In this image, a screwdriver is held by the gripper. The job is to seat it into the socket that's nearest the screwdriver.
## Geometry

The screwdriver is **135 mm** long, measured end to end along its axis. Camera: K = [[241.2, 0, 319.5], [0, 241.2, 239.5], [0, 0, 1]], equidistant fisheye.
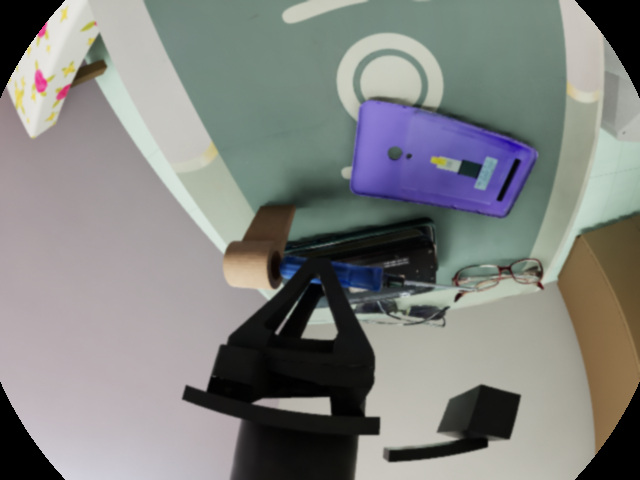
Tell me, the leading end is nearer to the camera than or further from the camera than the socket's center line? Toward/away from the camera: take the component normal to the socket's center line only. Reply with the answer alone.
further
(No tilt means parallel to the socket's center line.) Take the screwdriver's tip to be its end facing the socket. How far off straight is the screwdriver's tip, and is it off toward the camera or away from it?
5°, away from the camera
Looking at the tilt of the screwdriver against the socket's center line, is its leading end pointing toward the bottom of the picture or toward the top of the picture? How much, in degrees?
up, 6 degrees
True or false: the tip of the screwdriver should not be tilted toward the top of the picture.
True
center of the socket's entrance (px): (276, 265)
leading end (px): (282, 265)
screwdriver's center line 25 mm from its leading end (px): (316, 271)
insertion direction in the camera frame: [-0.98, 0.00, 0.18]
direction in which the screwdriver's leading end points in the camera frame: [-0.95, -0.10, 0.28]
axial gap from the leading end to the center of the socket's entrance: 2.7 mm
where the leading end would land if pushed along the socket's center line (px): (278, 265)
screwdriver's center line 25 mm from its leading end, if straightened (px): (317, 266)
